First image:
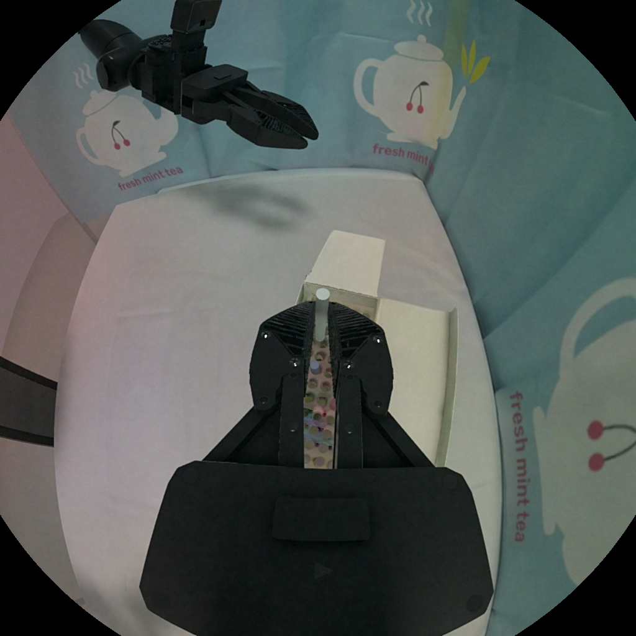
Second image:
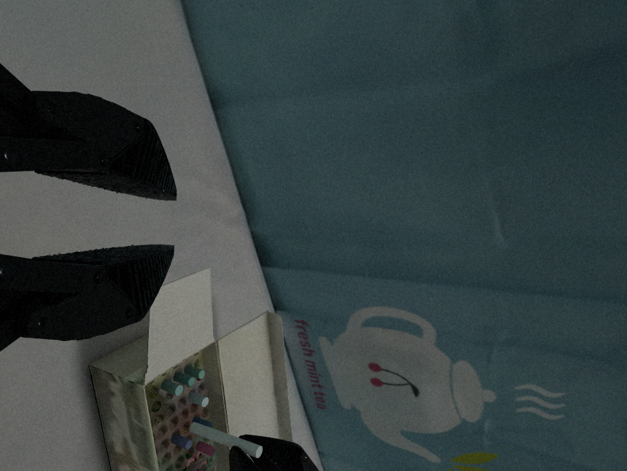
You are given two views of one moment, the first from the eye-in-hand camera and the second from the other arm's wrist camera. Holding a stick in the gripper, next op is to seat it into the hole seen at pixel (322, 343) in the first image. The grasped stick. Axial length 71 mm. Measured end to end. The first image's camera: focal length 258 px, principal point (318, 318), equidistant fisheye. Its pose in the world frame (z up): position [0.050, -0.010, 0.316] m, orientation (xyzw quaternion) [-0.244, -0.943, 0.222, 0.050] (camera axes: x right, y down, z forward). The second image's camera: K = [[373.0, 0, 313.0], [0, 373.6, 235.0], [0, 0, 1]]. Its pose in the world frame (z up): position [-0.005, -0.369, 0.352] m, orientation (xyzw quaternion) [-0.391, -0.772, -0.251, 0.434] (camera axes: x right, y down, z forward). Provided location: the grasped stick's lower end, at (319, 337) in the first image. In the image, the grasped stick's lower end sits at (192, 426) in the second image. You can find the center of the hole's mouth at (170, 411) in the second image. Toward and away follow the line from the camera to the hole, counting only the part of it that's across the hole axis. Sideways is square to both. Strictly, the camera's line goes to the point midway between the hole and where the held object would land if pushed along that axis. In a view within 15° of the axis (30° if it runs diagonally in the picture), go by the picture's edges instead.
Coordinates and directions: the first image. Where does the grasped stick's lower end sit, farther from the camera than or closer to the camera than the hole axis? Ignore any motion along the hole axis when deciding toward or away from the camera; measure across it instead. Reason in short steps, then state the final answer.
The first image: leading end at (319, 337), hole at (322, 343)
The second image: leading end at (192, 426), hole at (170, 411)
Let g be the gap along the axis, d the offset away from the first image's camera, and s the offset to the right in the first image
s ≈ -2.1 mm
In the first image it looks 5.6 mm out along the axis: 0.35 g + 0.94 d + 0.01 s = 5.6
In the second image it looks 22.6 mm out along the axis: 0.72 g - 0.62 d + 0.31 s = 22.6
Solving: g = 28.4 mm, d = -4.6 mm
Answer: Closer
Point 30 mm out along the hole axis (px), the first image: (322, 331)
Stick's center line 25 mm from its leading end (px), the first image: (320, 325)
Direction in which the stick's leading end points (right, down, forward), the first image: [-0.02, 0.45, 0.89]
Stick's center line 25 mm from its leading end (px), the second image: (214, 435)
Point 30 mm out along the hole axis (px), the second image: (194, 421)
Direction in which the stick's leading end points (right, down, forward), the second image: [-0.88, -0.03, 0.47]
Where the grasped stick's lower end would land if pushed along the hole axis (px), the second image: (170, 417)
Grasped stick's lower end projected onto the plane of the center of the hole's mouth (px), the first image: (320, 348)

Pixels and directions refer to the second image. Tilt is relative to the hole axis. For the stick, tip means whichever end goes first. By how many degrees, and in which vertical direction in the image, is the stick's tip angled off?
2° down

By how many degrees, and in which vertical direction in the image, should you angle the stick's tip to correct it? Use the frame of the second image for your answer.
2° up

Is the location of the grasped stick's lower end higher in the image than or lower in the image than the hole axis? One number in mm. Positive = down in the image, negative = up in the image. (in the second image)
3.9

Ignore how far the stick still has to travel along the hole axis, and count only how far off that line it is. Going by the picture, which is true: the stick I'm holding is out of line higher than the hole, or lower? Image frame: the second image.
lower

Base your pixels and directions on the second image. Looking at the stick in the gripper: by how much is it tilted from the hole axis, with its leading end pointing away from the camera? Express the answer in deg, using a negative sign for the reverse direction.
-1
